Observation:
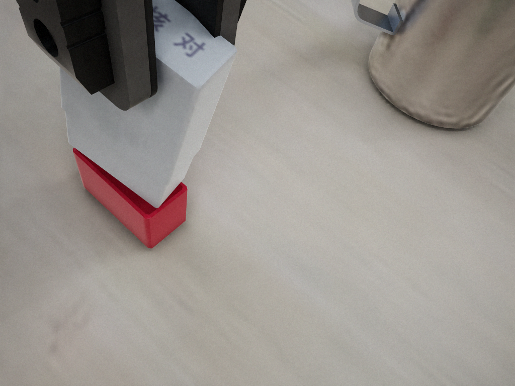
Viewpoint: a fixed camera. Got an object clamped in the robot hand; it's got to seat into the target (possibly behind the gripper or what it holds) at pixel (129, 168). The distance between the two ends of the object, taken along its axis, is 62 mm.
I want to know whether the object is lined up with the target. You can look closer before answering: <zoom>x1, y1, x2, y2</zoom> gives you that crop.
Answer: <zoom>10, 60, 210, 260</zoom>
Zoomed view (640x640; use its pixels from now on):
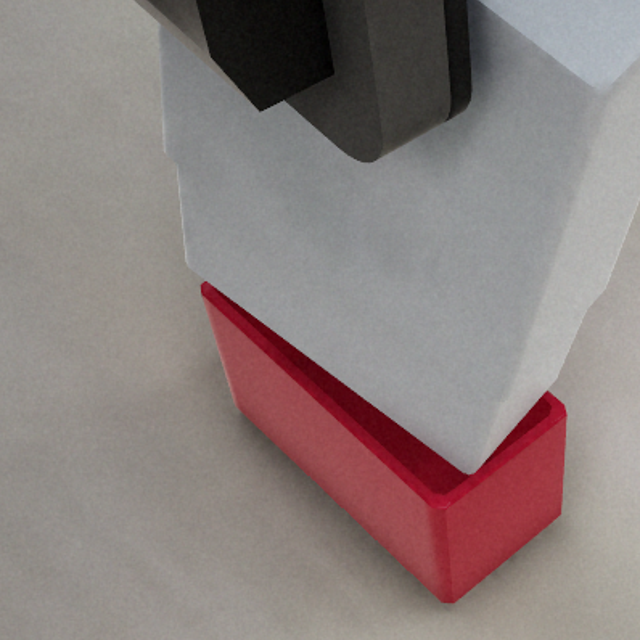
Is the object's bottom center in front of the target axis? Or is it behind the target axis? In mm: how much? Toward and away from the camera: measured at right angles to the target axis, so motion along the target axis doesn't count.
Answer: In front, 0.3 mm
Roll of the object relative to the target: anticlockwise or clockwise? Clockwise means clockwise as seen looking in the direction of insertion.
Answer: Anticlockwise
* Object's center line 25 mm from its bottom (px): (398, 184)
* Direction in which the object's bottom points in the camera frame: [-0.33, 0.39, 0.86]
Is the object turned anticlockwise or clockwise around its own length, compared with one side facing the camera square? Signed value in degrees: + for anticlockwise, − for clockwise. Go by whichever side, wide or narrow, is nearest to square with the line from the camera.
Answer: -32
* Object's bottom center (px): (377, 319)
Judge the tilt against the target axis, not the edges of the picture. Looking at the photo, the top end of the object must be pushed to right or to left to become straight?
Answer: left
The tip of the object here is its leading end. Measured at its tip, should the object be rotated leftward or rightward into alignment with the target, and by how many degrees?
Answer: Rightward, 7°
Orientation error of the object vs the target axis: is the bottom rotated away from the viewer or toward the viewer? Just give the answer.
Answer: Away
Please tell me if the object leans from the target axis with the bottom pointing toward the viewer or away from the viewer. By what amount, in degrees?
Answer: Away, 11°
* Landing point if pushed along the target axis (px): (381, 350)
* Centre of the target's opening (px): (382, 347)
